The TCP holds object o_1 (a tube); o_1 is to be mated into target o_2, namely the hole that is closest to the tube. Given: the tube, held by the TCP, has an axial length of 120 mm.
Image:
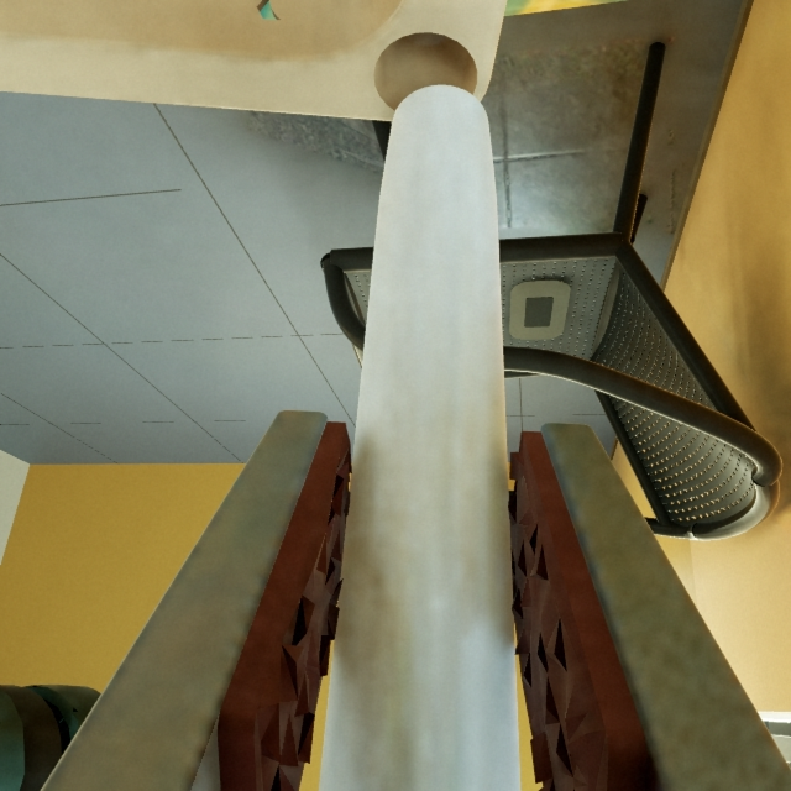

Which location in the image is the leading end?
[440, 127]

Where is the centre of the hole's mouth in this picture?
[425, 78]

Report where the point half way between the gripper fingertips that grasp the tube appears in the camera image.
[429, 492]

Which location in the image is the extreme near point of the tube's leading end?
[442, 82]

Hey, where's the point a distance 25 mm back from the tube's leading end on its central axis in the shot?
[436, 243]

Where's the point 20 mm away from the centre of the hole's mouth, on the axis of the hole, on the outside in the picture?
[420, 177]

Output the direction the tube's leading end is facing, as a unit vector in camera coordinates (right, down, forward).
[0.05, -0.85, 0.52]

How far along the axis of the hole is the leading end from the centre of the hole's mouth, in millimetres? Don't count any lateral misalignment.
7 mm

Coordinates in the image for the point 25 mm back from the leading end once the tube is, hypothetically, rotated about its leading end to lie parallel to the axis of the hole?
[434, 258]

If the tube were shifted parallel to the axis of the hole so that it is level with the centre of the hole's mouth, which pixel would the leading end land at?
[441, 94]

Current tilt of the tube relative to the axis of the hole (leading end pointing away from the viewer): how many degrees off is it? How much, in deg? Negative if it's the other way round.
+7

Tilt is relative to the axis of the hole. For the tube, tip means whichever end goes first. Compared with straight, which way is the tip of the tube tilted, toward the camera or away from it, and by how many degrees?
Away from the camera, 7°

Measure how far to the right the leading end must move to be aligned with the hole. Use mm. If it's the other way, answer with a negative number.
-3

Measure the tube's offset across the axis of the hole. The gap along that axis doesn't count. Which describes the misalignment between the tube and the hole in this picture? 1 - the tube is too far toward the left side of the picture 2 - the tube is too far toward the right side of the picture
2

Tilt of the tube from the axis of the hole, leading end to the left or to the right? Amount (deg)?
0 degrees

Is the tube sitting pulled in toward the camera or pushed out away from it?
Pushed out away from the camera, 3 mm.

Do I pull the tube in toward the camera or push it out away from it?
Pull it in toward the camera, 3 mm.

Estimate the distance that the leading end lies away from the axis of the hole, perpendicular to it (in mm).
4
